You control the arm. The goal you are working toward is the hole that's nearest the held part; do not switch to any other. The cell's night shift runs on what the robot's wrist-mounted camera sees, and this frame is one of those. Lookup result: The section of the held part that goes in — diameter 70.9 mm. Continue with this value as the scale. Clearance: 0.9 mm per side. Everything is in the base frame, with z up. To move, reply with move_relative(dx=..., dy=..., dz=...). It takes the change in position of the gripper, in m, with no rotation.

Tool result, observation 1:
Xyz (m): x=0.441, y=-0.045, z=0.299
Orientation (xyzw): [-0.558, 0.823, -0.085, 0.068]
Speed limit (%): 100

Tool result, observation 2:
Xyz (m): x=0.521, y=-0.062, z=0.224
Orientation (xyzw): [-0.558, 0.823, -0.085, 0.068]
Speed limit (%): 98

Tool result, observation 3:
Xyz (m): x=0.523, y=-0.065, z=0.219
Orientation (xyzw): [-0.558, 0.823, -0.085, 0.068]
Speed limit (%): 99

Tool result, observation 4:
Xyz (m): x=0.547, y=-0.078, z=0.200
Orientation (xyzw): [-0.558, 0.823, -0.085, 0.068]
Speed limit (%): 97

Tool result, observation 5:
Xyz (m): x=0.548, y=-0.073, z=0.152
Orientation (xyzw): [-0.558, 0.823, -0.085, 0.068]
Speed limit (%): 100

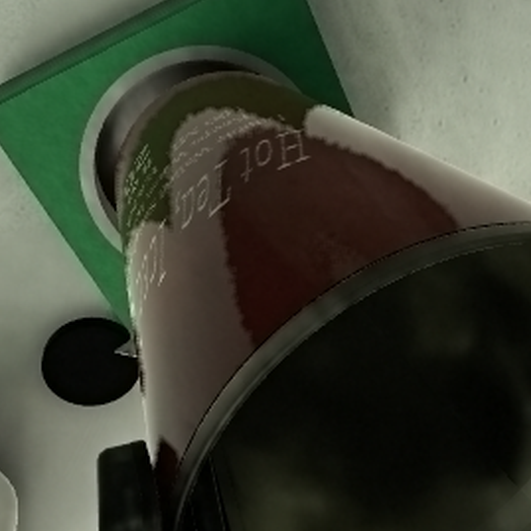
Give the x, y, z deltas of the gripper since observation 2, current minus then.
x=0.027, y=-0.011, z=-0.072
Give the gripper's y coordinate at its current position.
-0.073 m
